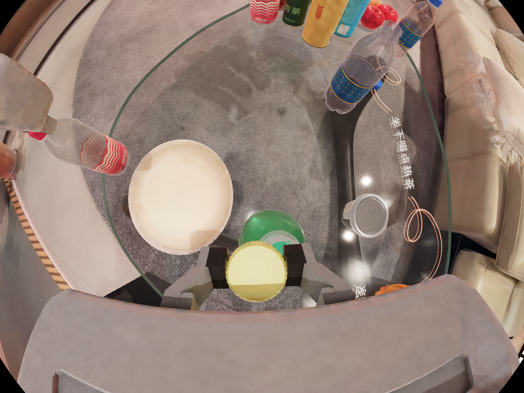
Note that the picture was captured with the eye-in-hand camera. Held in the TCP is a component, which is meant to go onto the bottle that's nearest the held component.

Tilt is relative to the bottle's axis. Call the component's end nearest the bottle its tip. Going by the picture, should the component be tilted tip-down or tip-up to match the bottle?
tip-up
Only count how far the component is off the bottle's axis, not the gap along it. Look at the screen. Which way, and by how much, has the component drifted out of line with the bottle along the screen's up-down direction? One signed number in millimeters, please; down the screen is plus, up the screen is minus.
+2.1 mm
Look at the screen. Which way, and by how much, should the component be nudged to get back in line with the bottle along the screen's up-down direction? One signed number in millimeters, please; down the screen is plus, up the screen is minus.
-2.1 mm
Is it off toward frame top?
No
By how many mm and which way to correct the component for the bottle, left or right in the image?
16.3 mm right
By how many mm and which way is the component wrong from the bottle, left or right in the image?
16.3 mm left
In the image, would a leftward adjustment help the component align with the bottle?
No
